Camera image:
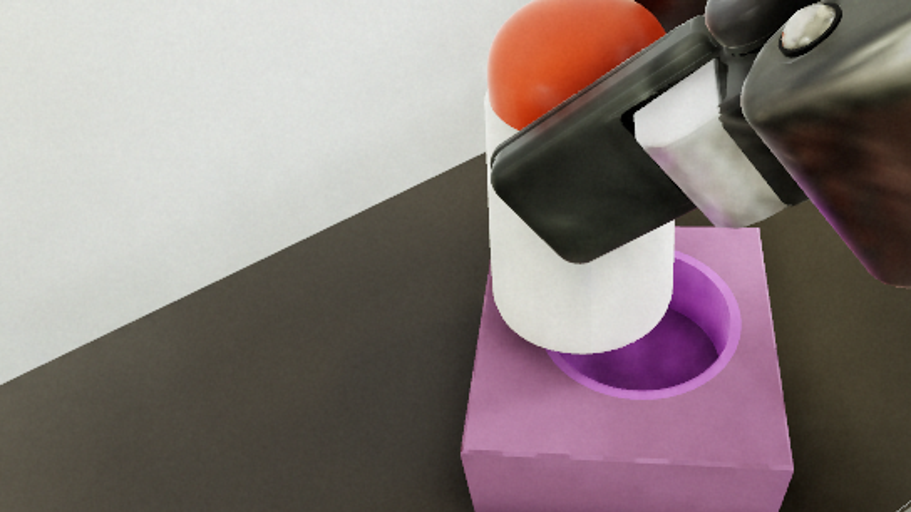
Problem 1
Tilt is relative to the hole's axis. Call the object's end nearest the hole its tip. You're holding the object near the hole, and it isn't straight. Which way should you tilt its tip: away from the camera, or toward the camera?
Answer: away

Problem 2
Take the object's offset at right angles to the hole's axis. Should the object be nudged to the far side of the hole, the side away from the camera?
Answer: No

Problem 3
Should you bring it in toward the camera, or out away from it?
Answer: In toward the camera

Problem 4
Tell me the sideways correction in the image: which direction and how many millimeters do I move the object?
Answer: Right, 10.8 mm
